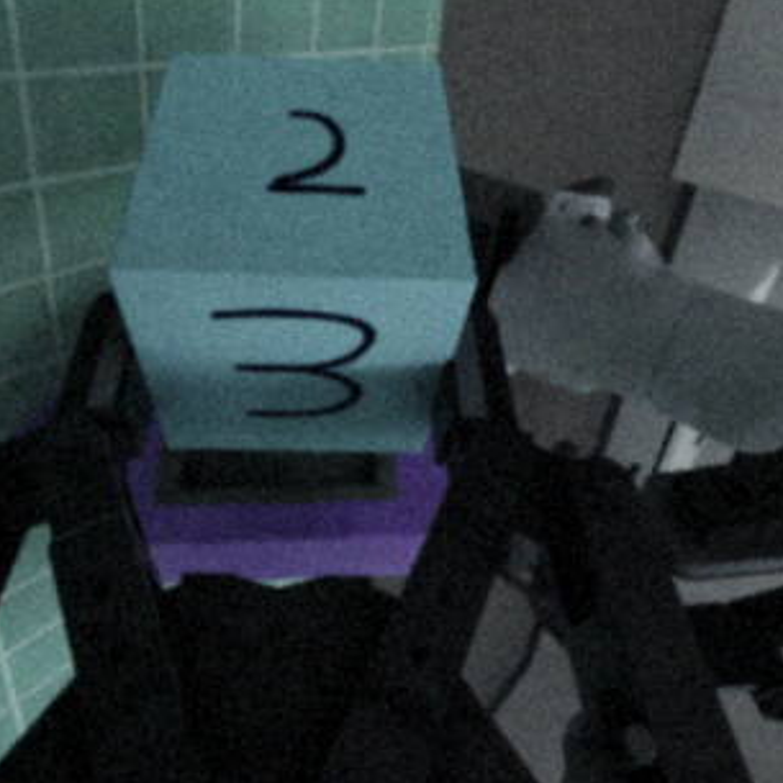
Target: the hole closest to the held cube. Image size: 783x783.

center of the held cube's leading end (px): (300, 339)
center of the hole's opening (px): (279, 390)
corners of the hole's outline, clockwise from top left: (195, 313), (366, 310), (381, 483), (170, 489)
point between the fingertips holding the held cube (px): (297, 301)
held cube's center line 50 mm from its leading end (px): (301, 214)
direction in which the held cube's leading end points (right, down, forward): [-0.05, 0.62, 0.78]
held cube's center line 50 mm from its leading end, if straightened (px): (296, 208)
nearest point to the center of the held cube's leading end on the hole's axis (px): (272, 302)
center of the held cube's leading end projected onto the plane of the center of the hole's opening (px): (303, 424)

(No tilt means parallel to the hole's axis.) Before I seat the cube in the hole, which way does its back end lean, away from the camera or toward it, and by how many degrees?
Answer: Toward the camera, by 2 degrees.

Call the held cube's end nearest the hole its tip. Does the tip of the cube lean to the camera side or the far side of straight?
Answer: It leans to the far side, by 2°.

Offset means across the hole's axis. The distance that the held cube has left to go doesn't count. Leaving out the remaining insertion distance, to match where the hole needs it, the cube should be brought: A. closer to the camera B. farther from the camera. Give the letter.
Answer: B

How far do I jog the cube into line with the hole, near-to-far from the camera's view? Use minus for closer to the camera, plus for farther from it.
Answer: +14.7 mm

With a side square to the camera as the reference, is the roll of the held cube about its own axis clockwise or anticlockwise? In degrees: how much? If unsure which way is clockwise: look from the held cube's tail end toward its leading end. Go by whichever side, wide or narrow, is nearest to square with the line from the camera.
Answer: clockwise, 2°
